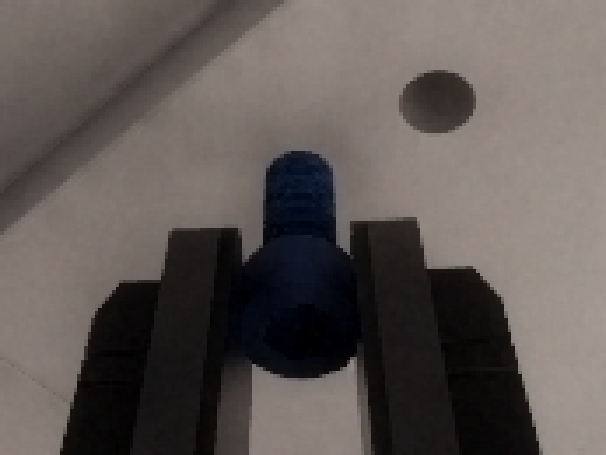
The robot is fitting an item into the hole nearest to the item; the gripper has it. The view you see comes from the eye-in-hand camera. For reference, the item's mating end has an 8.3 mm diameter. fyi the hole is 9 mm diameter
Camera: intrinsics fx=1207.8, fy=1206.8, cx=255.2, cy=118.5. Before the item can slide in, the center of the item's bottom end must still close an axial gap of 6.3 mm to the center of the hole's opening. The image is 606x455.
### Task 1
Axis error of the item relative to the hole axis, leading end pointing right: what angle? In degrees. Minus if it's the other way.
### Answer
-1

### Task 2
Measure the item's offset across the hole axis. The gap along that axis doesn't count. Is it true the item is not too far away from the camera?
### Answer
No

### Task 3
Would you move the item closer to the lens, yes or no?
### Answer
Yes

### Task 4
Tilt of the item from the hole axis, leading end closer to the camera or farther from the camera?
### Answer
Farther

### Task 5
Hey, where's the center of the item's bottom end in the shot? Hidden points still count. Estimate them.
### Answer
(299, 177)

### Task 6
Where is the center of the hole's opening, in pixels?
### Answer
(437, 103)

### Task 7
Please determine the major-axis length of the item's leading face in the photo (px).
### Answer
69 px

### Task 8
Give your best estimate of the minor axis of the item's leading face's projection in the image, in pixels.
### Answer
57 px

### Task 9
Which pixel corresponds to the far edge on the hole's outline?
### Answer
(437, 133)

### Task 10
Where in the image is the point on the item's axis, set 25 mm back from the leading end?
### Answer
(297, 311)

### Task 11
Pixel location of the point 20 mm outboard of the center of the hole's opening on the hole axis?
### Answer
(451, 208)

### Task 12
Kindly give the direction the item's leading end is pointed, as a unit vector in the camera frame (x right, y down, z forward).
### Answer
[0.04, -0.51, 0.86]

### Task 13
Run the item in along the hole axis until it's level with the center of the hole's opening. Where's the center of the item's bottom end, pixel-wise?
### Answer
(300, 146)

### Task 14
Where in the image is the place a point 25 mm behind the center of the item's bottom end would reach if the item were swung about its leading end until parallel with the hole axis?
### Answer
(294, 325)
